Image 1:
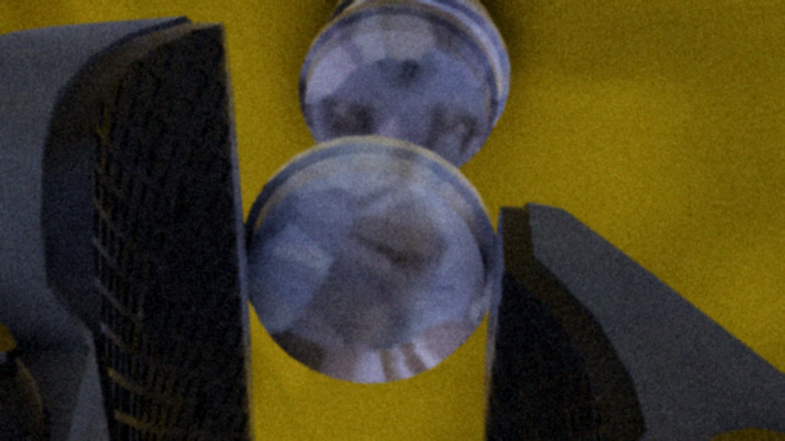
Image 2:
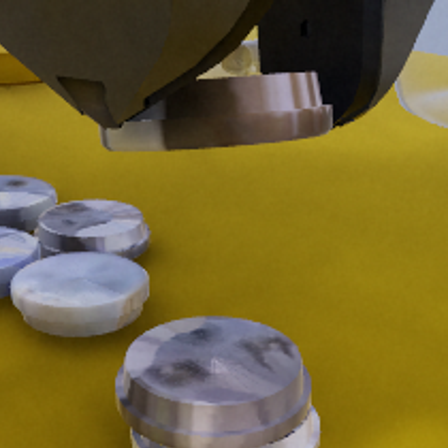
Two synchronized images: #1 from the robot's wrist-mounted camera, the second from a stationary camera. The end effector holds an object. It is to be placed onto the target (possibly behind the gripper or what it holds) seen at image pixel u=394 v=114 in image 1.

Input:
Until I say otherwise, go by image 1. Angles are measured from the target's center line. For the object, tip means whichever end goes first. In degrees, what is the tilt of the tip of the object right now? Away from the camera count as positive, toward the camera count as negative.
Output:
+14°

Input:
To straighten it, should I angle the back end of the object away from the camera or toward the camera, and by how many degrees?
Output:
Away from the camera, 14 degrees
